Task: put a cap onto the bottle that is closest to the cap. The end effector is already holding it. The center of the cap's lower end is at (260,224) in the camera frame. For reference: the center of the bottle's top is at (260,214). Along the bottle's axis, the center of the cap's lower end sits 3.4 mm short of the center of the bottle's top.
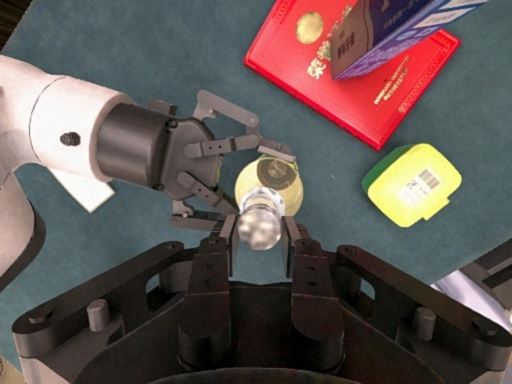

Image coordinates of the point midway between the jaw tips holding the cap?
(259,233)

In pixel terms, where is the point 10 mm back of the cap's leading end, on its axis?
(259,228)

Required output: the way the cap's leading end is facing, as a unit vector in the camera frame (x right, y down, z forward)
[0.02, -0.11, 0.99]

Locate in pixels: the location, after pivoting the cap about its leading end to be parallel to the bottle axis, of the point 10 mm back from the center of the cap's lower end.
(258,230)

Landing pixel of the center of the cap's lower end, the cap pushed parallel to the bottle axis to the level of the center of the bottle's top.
(260,222)

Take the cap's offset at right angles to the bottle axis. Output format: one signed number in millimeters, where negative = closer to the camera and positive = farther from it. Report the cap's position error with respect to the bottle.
5.5

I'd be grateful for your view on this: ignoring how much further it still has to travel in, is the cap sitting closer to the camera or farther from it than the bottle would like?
farther

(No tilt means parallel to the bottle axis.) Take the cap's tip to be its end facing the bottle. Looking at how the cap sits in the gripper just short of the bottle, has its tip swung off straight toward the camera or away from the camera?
Its tip has swung 9° away from the camera.

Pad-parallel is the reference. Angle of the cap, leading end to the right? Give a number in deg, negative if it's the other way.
0

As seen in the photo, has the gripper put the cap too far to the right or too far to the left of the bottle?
It has put it too far to the right.

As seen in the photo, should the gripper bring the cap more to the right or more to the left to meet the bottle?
It should bring it more to the left.

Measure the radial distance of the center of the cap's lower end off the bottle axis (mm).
5.8
